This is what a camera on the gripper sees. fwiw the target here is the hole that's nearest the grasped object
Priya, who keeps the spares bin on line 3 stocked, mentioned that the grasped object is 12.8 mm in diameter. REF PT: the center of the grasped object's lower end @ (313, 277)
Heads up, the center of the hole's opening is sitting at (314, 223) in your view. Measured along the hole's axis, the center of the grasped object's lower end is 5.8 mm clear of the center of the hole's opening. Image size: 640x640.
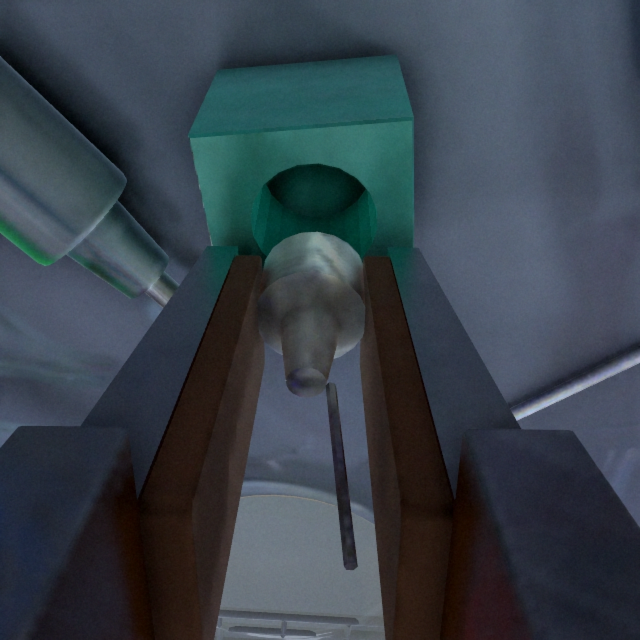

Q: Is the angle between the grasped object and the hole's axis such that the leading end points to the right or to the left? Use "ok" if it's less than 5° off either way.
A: ok
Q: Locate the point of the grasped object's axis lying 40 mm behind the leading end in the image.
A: (293, 556)
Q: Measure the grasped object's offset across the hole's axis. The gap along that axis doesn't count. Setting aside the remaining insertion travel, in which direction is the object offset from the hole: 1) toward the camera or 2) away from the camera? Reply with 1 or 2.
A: 2
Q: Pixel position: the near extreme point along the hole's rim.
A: (316, 163)
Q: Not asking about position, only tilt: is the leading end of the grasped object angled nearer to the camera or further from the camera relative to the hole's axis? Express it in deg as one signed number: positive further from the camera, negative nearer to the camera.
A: 0
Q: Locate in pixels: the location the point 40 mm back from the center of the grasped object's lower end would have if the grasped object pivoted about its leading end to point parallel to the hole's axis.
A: (302, 558)
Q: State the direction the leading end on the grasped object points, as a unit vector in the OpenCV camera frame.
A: [0.03, -0.59, 0.80]
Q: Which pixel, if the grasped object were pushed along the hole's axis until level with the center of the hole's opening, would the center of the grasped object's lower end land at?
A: (314, 253)
